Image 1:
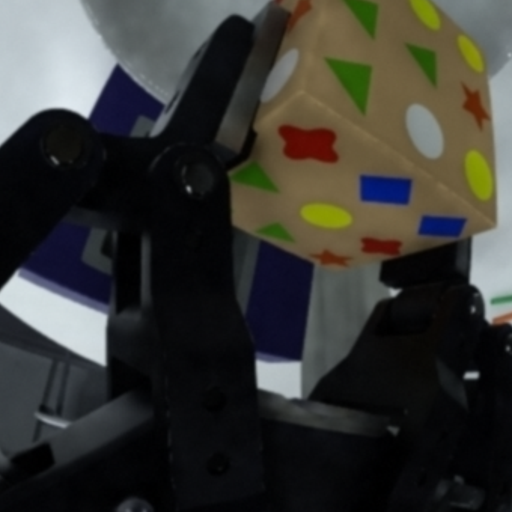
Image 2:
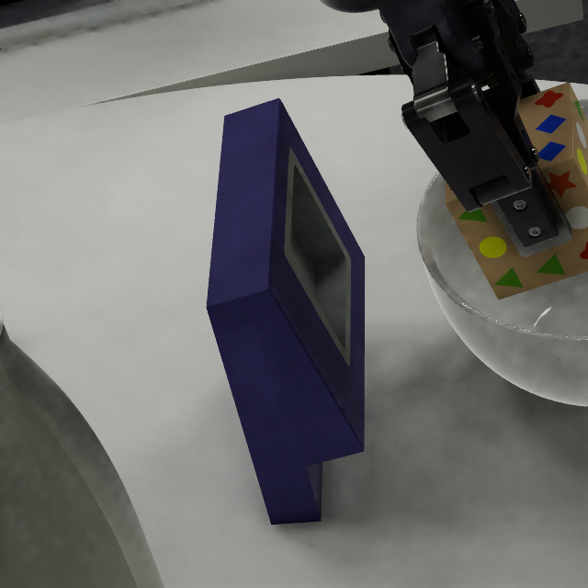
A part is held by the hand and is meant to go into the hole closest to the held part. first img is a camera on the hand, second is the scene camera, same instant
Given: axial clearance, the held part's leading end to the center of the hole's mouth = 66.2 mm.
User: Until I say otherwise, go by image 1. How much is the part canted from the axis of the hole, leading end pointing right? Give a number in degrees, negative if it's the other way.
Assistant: 0
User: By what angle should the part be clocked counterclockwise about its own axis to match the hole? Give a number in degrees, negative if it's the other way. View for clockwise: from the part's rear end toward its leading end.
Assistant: 4
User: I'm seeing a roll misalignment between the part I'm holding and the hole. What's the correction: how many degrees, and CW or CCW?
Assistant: 4° CCW
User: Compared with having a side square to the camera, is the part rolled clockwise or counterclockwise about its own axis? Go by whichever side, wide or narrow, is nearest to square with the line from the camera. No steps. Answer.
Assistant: Counterclockwise
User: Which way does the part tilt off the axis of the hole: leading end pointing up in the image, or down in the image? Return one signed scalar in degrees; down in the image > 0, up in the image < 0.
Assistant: -3
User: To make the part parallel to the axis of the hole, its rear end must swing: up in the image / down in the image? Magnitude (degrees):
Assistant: 3 degrees up
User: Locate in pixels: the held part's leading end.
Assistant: (280, 154)
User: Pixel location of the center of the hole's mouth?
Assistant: (187, 216)
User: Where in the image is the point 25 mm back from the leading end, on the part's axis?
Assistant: (335, 119)
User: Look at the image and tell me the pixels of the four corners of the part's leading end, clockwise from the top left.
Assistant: (230, 43), (359, 126), (334, 273), (164, 192)
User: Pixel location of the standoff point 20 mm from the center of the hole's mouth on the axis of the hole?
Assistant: (209, 202)
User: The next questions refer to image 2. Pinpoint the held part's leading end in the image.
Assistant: (470, 212)
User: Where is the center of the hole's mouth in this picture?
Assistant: (319, 256)
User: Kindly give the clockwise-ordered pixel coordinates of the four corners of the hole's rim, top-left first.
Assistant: (294, 162), (346, 257), (345, 351), (289, 254)
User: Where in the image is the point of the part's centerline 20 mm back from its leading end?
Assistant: (516, 197)
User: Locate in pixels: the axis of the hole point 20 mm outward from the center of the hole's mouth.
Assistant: (364, 243)
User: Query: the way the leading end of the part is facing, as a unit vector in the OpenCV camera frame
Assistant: [-0.89, 0.30, 0.33]
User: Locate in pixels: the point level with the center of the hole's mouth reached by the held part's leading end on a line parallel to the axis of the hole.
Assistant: (319, 257)
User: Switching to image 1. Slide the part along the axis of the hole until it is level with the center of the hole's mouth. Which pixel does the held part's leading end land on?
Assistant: (189, 217)
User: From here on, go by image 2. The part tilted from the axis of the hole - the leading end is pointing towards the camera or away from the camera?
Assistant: Away
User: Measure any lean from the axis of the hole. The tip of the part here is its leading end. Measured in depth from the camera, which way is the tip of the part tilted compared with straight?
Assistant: Away from the camera
